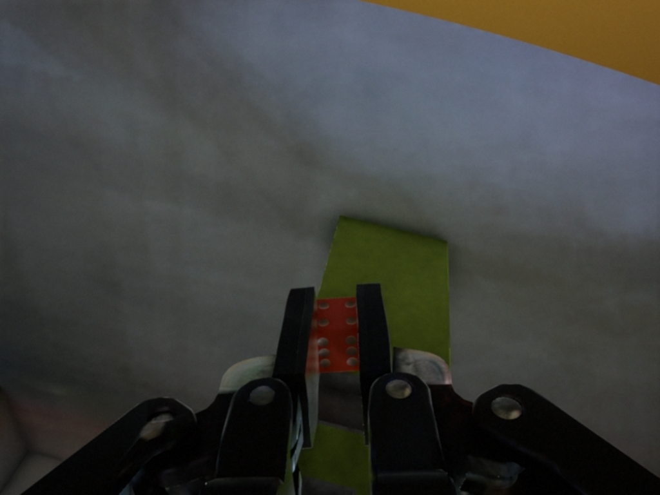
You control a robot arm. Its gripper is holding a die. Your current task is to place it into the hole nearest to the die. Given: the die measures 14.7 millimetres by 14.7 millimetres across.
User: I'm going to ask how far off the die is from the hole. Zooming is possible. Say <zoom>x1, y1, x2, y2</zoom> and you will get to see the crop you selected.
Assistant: <zoom>240, 220, 460, 440</zoom>
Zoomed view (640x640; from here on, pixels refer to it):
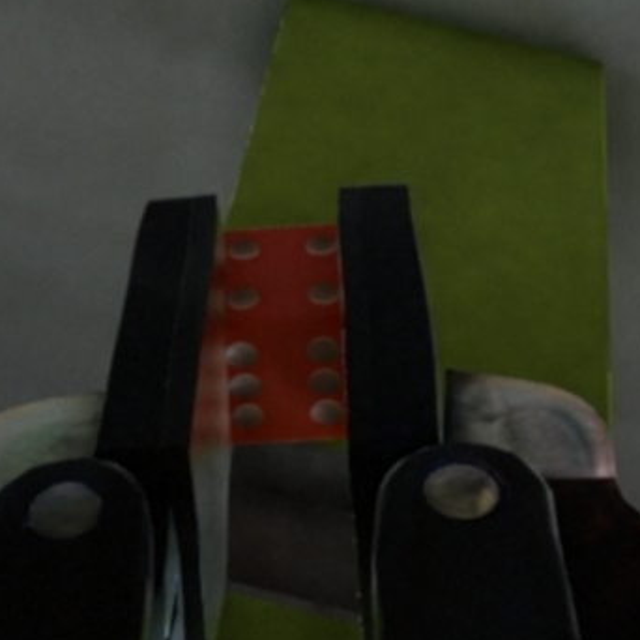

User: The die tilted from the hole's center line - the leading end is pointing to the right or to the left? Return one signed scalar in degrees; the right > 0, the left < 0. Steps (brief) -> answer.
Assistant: Leading end at (289, 390)
10 mm back along its center line: (282, 310)
If it were straight, that would be at (308, 323)
The difference has a component of 29.2 px to the left
At about 10.73 px/mm, that's 29.2 / 10.73 = 2.7 mm
Its back end leans asin(2.7 / 10) = 16° that way, so its leading end points to the right
Answer: 16

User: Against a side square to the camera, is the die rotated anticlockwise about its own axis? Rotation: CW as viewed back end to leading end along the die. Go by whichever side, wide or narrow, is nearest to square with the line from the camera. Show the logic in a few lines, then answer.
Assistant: Across its leading end, its midline runs from (213, 395) to (364, 386)
Square to the camera, that would run from (213, 397) to (364, 384)
So it's rolled about 2° clockwise
Answer: no

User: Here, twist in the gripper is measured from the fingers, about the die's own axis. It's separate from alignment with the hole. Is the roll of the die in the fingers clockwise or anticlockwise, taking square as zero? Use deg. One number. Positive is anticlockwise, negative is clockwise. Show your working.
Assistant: Across its leading end, its midline runs from (213, 395) to (364, 386)
Square in the fingers, that would run from (213, 394) to (364, 387)
So it's rolled about 1° anticlockwise
Answer: 1

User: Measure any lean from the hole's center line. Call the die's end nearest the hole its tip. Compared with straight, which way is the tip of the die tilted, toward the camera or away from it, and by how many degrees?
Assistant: Toward the camera, 6°

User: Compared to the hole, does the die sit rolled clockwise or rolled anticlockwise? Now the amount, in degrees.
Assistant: 9° anticlockwise

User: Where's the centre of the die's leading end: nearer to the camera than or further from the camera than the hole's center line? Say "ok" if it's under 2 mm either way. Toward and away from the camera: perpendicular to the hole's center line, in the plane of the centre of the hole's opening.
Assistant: further

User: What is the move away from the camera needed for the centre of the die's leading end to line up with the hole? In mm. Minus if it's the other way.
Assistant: -2.9
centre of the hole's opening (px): (303, 521)
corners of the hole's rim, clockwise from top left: (236, 432), (394, 472), (377, 618), (203, 574)
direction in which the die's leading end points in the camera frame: [0.07, 0.86, 0.50]
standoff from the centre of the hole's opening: 15.2 mm
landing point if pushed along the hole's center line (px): (262, 482)
